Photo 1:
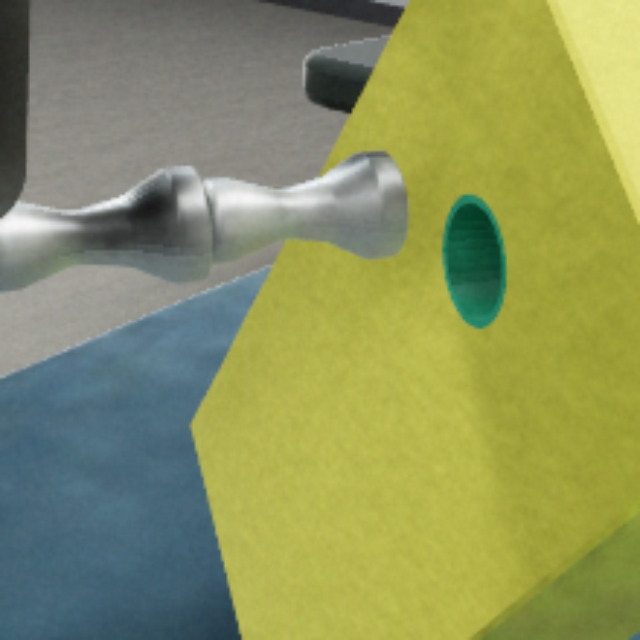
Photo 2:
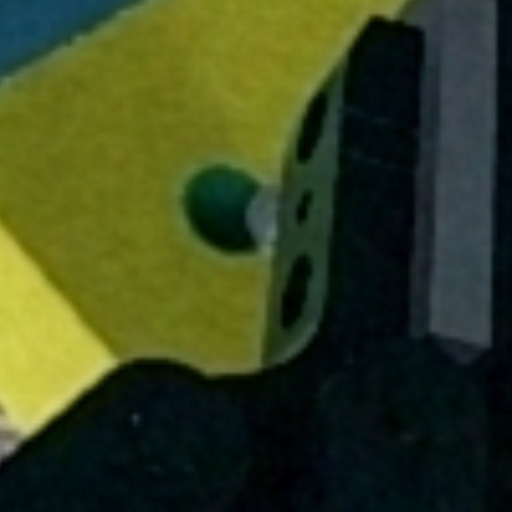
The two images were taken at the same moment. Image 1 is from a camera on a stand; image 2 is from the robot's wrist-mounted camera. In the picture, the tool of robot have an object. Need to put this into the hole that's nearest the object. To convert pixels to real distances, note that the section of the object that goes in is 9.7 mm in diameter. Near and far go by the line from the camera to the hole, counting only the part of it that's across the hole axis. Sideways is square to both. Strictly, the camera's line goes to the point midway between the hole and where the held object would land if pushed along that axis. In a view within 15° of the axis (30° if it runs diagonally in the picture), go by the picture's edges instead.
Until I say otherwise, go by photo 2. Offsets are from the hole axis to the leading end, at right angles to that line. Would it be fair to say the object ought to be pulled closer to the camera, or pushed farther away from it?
pushed
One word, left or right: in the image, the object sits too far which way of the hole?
right
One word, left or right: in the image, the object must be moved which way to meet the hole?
left
